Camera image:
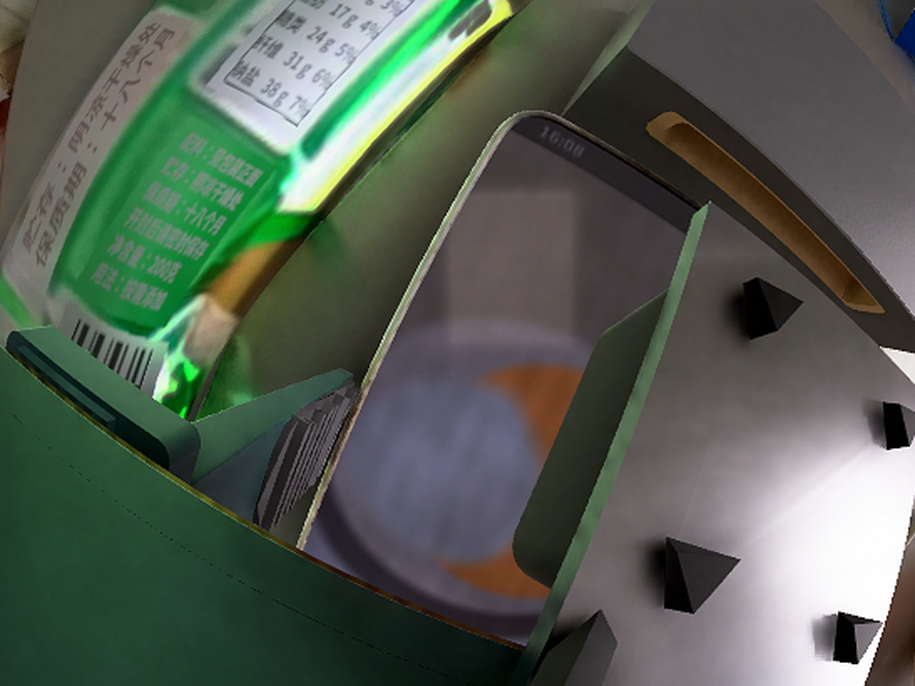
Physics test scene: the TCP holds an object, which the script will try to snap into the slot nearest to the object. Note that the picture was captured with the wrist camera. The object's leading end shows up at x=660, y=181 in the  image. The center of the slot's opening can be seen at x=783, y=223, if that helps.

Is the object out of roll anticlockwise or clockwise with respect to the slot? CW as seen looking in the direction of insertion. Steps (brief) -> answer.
Across its leading end, its midline runs from x=538, y=108 to x=764, y=257
Matched to the slot, that would run from x=540, y=104 to x=758, y=256
So it's rolled about 6° anticlockwise
Final answer: Anticlockwise

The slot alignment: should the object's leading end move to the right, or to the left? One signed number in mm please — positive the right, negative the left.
32.2

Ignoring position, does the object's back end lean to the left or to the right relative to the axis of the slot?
Left

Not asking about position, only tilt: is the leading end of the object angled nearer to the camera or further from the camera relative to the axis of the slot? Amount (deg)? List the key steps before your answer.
If it were straight, the object would be seen about 66° from end-on
It's seen about 72° from end-on
Its back end leans 72 - 66 = 6° further from the camera, so its leading end points nearer to the camera
Final answer: Nearer, 6°

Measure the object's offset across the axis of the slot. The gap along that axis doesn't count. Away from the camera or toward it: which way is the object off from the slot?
toward

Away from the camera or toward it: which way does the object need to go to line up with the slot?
away
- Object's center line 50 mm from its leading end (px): x=556, y=361
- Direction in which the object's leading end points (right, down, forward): [0.49, -0.84, -0.22]
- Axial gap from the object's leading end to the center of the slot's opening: 12.6 mm
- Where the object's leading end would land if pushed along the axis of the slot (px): x=682, y=142
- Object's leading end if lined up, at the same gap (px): x=765, y=262
